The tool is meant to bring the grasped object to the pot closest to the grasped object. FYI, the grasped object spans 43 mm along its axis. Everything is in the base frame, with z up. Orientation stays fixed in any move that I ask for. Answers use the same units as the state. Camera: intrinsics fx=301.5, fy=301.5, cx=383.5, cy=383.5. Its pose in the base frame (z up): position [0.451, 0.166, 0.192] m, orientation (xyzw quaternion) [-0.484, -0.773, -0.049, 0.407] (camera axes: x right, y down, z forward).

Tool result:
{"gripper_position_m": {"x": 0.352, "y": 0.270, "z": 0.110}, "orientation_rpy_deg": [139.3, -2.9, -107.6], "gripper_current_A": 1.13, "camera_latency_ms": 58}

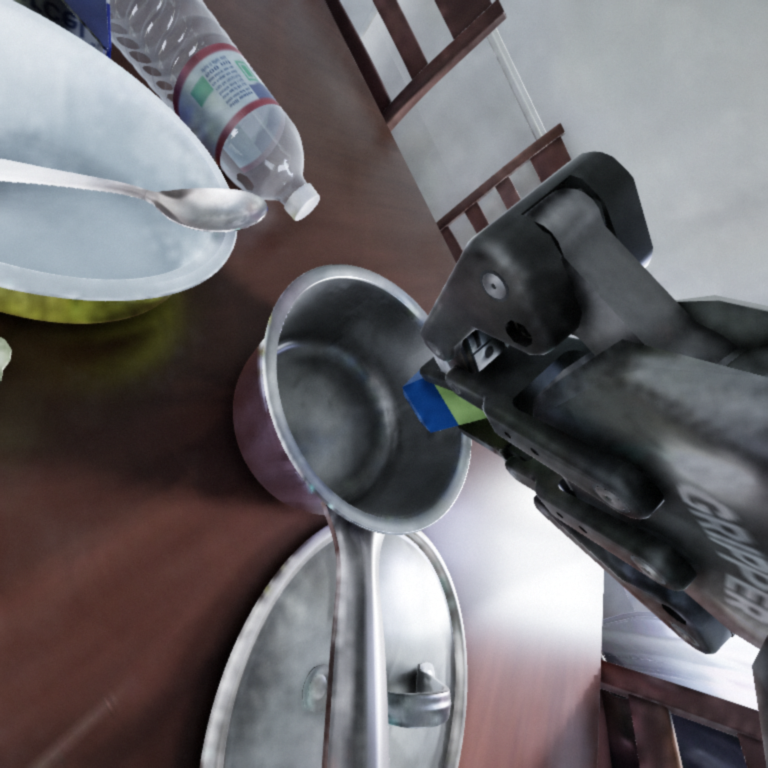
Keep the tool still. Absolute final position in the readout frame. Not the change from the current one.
{"x": 0.352, "y": 0.270, "z": 0.110}
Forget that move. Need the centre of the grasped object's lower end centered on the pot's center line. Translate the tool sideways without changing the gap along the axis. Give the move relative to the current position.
{"x": 0.004, "y": -0.022, "z": 0.000}
